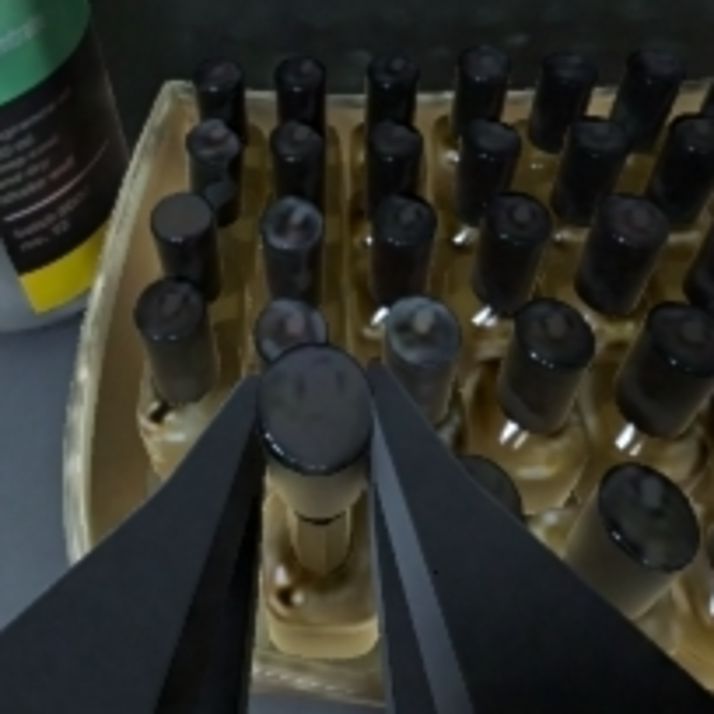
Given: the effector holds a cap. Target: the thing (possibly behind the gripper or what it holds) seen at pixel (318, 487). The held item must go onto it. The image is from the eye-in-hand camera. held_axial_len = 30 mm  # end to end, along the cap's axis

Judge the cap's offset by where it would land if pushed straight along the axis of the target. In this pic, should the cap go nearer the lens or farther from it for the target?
Farther

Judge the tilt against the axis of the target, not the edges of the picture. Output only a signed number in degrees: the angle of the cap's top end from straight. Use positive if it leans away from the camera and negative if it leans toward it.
-8
